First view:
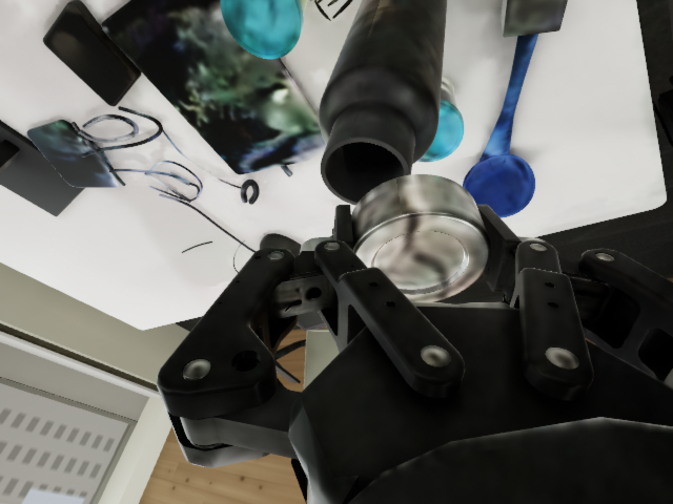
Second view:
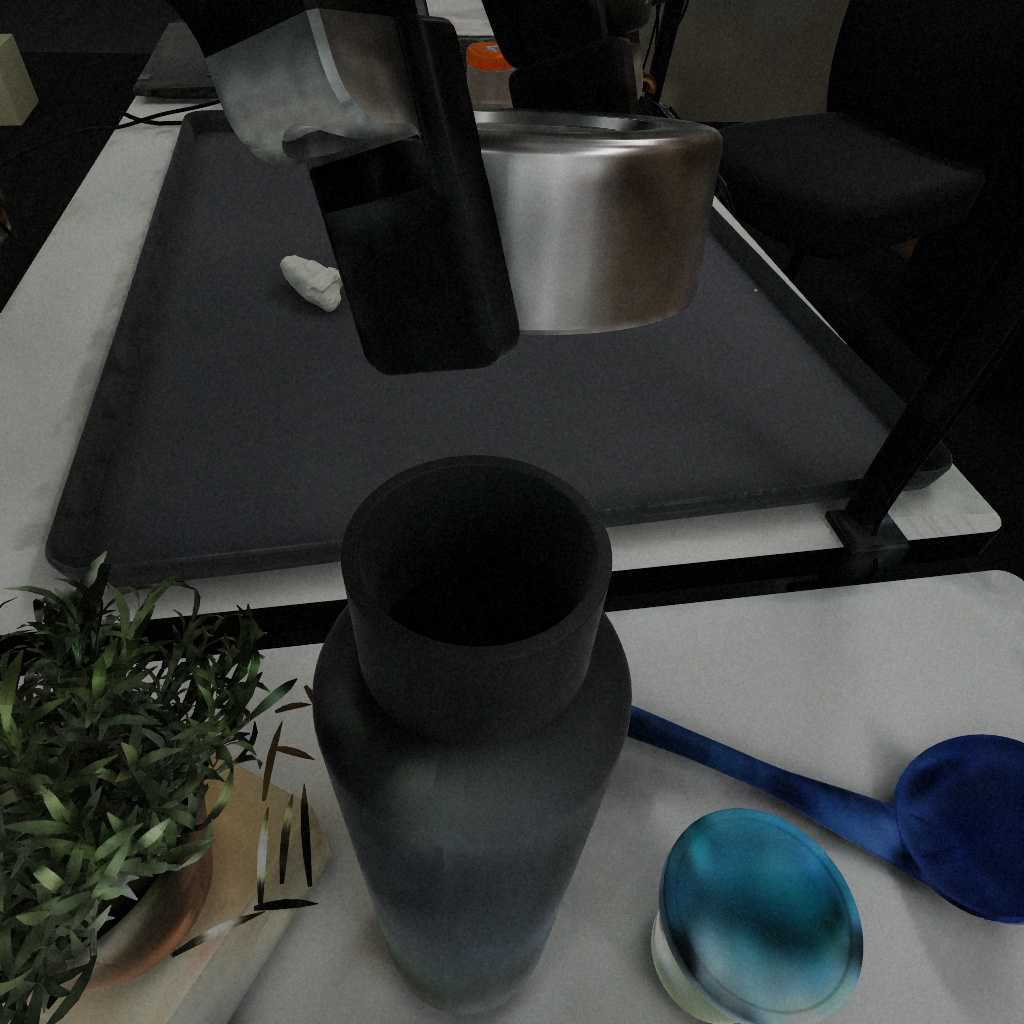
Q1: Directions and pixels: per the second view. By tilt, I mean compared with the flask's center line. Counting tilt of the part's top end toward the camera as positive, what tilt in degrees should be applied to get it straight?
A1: 13°
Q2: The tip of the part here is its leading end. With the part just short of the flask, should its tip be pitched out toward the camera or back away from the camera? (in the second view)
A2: Back away from the camera
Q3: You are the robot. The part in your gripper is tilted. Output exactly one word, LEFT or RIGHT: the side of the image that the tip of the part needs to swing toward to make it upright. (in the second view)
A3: LEFT
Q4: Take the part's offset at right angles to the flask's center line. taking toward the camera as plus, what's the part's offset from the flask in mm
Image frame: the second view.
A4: -27.1 mm
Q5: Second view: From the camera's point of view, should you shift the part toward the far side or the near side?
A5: The near side
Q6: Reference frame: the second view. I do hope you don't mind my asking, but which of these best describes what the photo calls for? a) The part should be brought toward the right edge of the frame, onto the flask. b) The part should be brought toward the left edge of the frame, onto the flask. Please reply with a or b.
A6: b
